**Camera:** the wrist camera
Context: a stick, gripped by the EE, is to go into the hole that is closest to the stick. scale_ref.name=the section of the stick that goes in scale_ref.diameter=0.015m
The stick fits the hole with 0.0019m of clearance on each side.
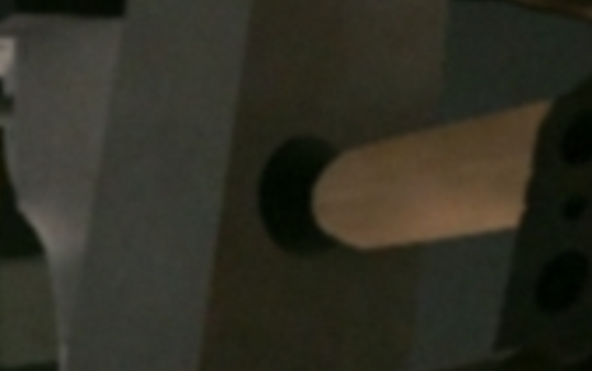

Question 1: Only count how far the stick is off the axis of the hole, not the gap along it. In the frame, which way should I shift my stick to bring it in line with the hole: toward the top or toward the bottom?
top
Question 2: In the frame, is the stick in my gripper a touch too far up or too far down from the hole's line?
down
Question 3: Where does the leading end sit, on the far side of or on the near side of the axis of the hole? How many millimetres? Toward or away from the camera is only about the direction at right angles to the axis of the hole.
Near side, 4.3 mm
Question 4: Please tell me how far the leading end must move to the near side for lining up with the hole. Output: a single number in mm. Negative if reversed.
-4.3
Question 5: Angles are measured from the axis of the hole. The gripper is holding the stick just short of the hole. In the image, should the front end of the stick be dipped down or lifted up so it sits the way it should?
up
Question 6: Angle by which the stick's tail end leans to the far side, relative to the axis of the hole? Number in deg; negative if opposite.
-1
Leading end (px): (340, 202)
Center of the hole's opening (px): (309, 196)
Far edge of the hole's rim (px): (357, 193)
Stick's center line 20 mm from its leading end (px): (434, 184)
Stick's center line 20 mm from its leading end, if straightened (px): (437, 196)
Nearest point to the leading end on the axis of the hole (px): (362, 193)
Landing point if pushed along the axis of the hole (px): (287, 206)
